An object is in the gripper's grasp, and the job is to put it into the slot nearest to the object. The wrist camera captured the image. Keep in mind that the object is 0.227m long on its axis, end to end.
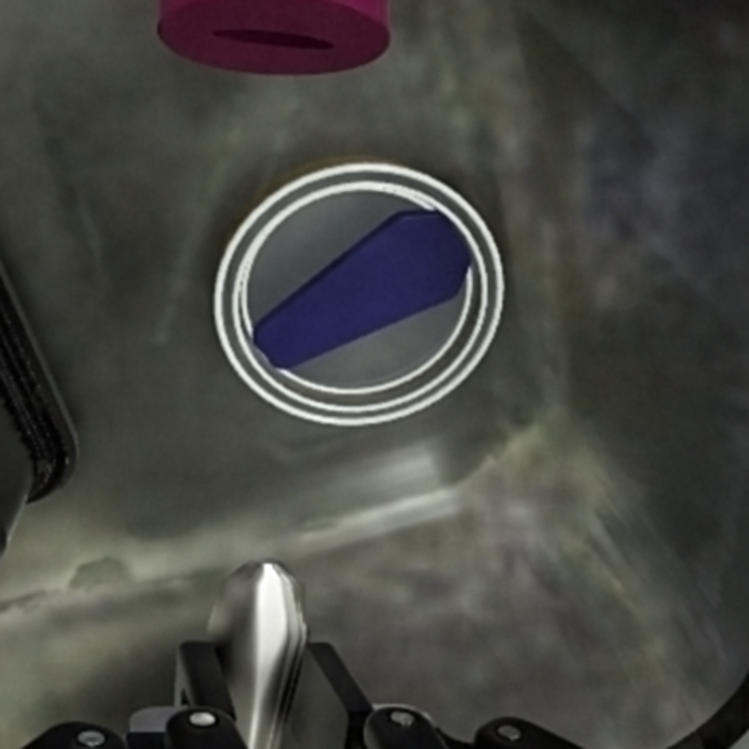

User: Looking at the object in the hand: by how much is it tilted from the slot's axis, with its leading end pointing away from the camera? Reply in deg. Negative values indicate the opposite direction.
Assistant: +2

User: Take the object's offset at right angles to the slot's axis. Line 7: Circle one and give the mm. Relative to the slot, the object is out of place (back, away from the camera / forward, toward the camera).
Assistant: Back, away from the camera, 5 mm
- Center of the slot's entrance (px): [274, 38]
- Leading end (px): [266, 560]
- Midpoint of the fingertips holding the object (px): [251, 681]

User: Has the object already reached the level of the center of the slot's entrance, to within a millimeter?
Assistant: No
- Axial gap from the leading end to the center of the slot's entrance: 107 mm
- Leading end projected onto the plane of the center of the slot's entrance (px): [285, 48]
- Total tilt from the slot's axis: 2°
